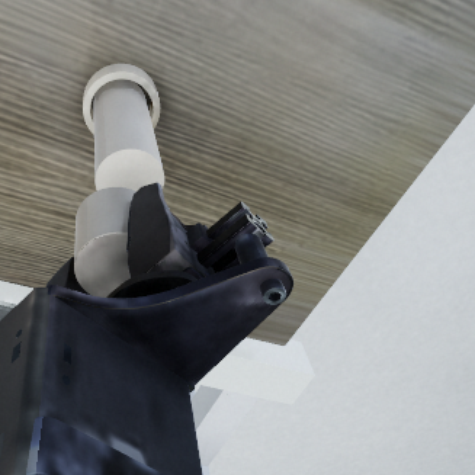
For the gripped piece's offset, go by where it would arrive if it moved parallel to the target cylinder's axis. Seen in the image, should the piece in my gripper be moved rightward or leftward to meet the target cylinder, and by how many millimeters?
Rightward, 6.8 mm
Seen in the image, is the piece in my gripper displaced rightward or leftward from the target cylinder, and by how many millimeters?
Leftward, 6.8 mm
